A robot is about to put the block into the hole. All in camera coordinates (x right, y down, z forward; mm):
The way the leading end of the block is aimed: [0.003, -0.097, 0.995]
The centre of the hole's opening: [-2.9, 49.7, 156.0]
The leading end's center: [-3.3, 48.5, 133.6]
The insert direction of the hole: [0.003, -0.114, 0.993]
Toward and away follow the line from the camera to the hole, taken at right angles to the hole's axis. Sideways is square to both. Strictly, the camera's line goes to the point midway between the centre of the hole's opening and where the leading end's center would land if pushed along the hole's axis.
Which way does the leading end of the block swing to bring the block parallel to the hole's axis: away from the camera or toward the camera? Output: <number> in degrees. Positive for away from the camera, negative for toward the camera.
-1
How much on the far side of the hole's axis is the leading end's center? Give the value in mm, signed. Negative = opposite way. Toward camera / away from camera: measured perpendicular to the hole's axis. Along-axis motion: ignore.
-3.8
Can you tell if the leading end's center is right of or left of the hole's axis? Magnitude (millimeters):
Left, 0.5 mm
